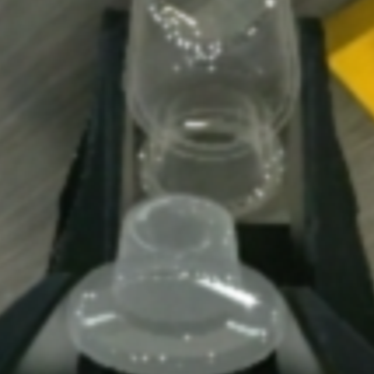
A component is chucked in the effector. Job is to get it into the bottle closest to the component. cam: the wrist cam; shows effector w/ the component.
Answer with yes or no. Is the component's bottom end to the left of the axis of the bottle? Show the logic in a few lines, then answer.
Leading end at (178, 228), bottle at (211, 173)
Gap along the axis ≈ 25.7 mm
Pushed straight in, it lands at (182, 139)
Its miss has a component of 29.9 px to the left
Scale that way ≈ 4.53 px/mm
Offset = 29.9 / 4.53 = 6.6 mm
Answer: Yes

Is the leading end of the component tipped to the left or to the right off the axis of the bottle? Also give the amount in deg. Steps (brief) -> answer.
Leading end at (178, 228)
20 mm back along its center line: (176, 319)
If it were straight, that would be at (175, 313)
The difference has a component of 0.9 px to the right
At about 5.72 px/mm, that's 0.9 / 5.72 = 0.2 mm
Its back end leans asin(0.2 / 20) = 1° that way, so its leading end points to the left
Answer: Left, 1°

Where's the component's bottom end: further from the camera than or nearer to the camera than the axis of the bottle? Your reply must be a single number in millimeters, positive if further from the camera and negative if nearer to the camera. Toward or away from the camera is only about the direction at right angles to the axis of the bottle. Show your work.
Leading end at (178, 228), bottle at (211, 173)
Gap along the axis ≈ 25.7 mm
Pushed straight in, it lands at (182, 139)
Its miss has a component of 33.3 px nearer to the camera
Scale that way ≈ 3.32 px/mm
Offset = 33.3 / 3.32 = 10.0 mm
Answer: -10.0

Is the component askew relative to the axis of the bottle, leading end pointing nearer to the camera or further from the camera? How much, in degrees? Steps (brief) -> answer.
Leading end at (178, 228)
20 mm back along its center line: (176, 319)
If it were straight, that would be at (175, 313)
The difference has a component of 6.1 px further from the camera
At about 3.38 px/mm, that's 6.1 / 3.38 = 1.8 mm
Its back end leans asin(1.8 / 20) = 5° that way, so its leading end points nearer to the camera
Answer: Nearer, 5°

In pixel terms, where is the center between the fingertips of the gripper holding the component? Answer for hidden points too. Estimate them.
(177, 271)

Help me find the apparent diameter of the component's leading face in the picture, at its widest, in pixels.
112 px

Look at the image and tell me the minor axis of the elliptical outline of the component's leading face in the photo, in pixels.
67 px

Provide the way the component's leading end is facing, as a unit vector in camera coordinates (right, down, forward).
[0.00, -0.76, 0.66]

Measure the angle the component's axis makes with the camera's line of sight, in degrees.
53°

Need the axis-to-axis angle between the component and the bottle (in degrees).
5°
